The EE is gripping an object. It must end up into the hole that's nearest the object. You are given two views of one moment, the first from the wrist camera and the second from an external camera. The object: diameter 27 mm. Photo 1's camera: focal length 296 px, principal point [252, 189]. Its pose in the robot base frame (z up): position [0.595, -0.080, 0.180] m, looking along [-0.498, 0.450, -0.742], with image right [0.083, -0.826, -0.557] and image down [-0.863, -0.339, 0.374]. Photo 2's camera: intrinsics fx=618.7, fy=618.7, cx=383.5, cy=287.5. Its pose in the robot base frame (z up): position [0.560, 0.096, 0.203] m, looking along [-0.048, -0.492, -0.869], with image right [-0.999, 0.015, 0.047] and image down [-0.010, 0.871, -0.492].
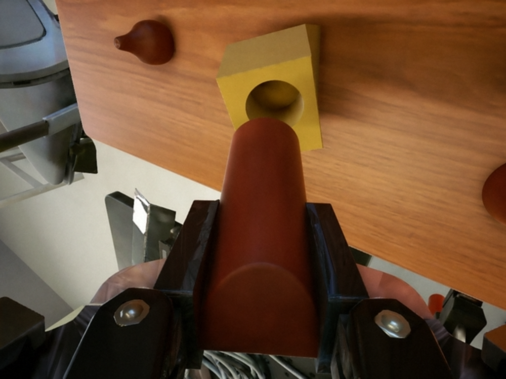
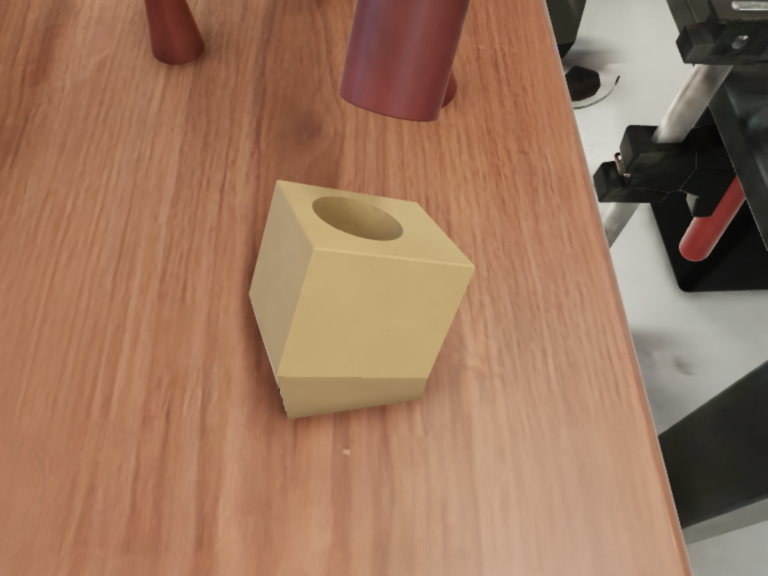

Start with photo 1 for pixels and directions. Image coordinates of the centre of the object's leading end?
[264, 148]
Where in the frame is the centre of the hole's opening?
[274, 108]
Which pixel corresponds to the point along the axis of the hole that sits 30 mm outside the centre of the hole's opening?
[273, 146]
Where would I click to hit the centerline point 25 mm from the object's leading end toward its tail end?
[263, 190]
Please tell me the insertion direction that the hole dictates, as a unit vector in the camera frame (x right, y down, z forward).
[0.06, -0.71, 0.70]
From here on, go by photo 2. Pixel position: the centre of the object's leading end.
[388, 105]
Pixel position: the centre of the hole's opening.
[358, 217]
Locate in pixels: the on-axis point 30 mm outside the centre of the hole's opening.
[389, 118]
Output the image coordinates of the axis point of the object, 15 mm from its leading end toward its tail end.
[402, 46]
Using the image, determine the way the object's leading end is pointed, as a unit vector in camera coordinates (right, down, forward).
[-0.23, 0.86, 0.46]
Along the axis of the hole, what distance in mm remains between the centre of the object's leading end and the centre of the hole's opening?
34 mm
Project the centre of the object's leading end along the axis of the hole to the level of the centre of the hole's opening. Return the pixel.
[352, 220]
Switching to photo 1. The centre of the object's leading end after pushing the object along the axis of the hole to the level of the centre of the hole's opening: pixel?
[267, 103]
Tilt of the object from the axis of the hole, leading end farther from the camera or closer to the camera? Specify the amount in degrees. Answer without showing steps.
4.4 deg farther
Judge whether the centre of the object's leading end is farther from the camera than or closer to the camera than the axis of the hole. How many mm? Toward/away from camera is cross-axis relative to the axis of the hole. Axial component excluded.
2 mm closer
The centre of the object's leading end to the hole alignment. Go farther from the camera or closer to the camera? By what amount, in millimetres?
2 mm farther
